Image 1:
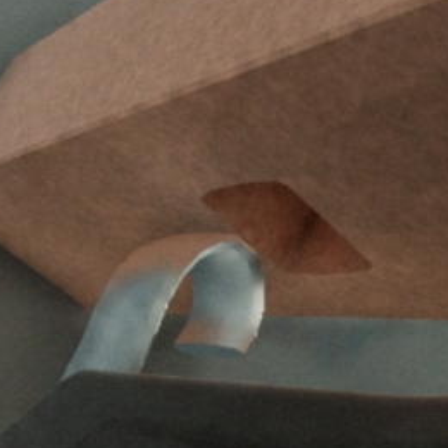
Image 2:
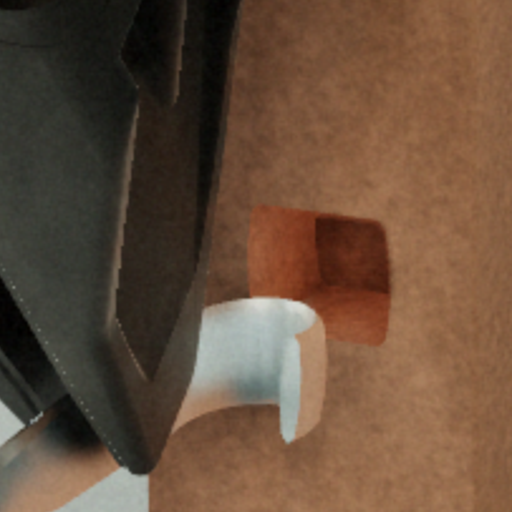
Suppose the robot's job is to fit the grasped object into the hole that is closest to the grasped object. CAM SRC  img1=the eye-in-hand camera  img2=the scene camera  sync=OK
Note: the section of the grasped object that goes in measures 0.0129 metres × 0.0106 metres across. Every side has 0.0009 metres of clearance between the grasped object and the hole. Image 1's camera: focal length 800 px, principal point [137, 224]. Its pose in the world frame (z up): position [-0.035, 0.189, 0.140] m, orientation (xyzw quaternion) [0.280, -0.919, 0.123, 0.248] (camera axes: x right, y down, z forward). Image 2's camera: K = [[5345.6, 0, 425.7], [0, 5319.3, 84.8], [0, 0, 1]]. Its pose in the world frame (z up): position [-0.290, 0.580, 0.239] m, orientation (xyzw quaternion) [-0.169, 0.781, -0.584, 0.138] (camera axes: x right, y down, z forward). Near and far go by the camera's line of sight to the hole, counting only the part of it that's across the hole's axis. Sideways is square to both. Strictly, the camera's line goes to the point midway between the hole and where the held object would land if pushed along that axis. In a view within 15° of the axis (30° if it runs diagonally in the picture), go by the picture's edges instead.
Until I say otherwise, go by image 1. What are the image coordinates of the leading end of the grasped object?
[216, 243]
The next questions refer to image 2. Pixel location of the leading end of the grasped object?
[292, 350]
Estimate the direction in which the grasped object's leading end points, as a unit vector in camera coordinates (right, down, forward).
[0.43, -0.23, 0.87]
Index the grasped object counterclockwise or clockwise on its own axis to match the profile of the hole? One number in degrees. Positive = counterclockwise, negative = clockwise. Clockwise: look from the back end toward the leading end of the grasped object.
3.3
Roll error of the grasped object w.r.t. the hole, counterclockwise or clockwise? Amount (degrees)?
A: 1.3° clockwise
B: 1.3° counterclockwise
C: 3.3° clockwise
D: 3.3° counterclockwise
C
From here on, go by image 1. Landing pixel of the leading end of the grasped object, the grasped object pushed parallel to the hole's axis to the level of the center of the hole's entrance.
[224, 226]
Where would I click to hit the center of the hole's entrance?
[283, 231]
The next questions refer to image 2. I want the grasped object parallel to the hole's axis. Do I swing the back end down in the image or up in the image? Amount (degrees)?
1.2° down
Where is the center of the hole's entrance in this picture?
[318, 275]
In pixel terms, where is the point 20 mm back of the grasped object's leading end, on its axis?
[193, 411]
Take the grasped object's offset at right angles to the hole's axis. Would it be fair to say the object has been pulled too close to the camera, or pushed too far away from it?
pushed
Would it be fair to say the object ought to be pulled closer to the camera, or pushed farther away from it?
pulled
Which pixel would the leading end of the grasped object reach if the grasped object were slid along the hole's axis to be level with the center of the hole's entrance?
[302, 344]
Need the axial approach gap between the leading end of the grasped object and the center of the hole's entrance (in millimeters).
2
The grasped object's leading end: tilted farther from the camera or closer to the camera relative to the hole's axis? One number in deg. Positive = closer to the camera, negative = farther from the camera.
-1.0
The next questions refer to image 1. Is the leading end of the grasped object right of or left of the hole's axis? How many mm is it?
5 mm left
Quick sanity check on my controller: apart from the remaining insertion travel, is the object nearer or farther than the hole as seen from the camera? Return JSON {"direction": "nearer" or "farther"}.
{"direction": "farther"}
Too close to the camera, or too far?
Too far.
